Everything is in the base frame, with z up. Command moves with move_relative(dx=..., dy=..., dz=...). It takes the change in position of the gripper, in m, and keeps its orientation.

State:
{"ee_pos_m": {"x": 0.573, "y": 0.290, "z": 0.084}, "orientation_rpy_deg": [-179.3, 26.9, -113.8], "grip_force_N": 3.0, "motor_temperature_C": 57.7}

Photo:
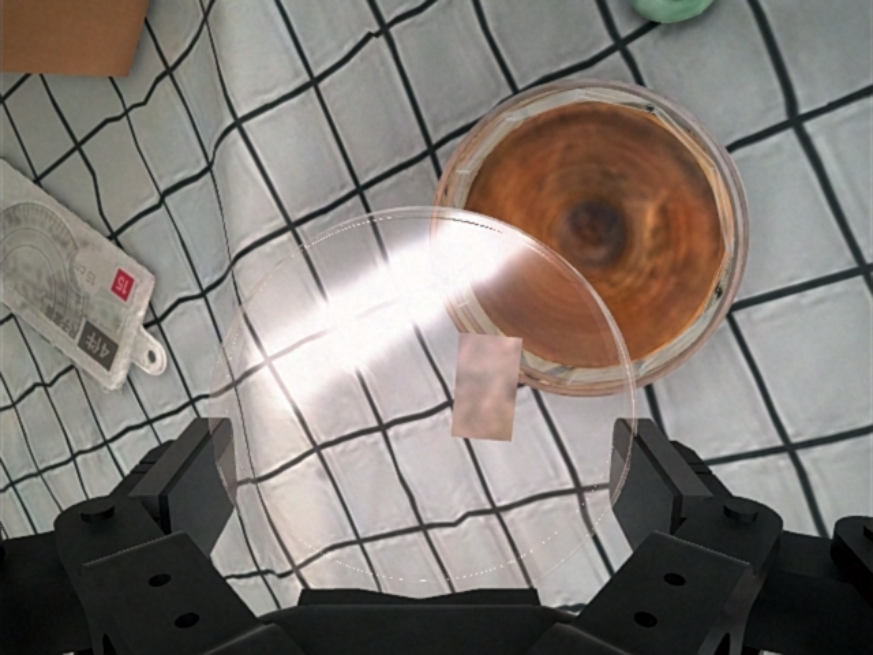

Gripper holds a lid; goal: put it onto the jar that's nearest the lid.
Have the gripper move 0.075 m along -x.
move_relative(dx=-0.075, dy=0.000, dz=0.000)
